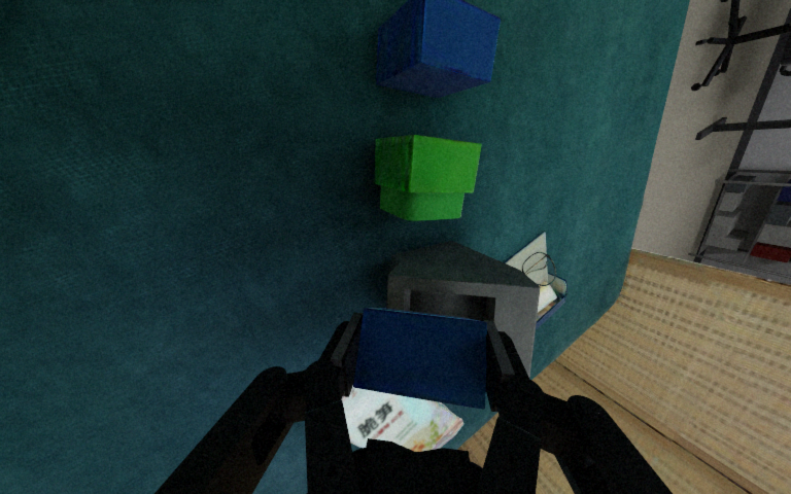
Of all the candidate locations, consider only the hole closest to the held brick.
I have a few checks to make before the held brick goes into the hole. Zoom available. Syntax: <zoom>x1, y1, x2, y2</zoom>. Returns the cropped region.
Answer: <zoom>240, 210, 490, 460</zoom>
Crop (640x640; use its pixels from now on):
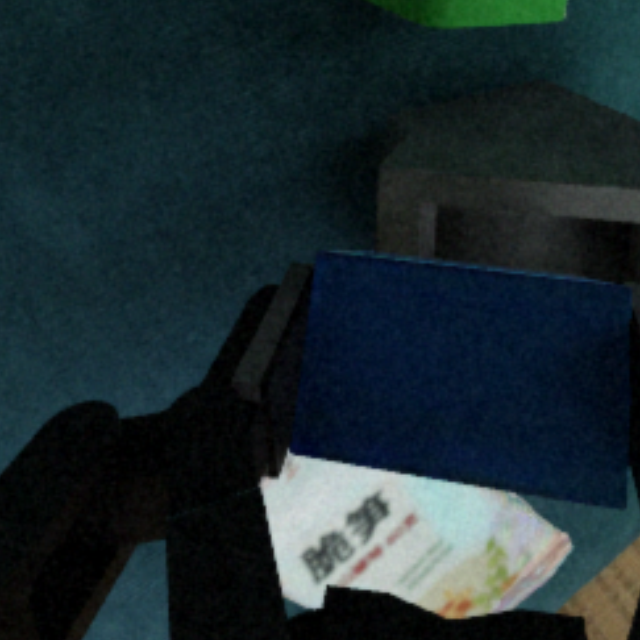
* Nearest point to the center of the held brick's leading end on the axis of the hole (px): x=527, y=303
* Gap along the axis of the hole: 14.0 mm

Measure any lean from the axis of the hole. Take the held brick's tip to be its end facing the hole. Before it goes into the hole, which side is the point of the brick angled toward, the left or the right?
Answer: It's angled toward the left.

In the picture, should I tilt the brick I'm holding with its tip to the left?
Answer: No
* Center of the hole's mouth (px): x=528, y=282
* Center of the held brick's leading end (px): x=458, y=330

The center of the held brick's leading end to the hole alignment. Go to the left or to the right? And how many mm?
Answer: Right, 18.1 mm
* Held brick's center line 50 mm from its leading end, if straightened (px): x=431, y=449
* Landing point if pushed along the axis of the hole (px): x=464, y=307
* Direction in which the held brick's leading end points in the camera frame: [0.10, 0.24, 0.97]

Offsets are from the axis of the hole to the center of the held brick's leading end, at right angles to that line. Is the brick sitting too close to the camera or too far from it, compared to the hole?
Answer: Too far

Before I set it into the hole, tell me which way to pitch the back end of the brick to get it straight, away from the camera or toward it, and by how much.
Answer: Away from the camera by 23°

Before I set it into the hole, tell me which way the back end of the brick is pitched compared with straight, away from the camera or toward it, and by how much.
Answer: Toward the camera by 23°
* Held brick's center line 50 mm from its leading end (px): x=457, y=358
